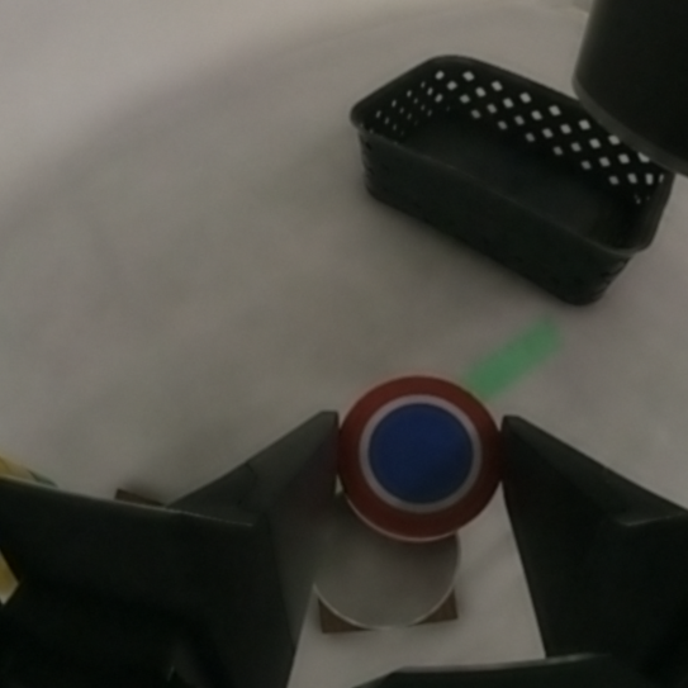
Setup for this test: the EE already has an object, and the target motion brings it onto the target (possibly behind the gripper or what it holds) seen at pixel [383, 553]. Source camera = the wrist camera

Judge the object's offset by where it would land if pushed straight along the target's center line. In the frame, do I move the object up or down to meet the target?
down
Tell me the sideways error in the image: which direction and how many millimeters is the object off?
Right, 9 mm
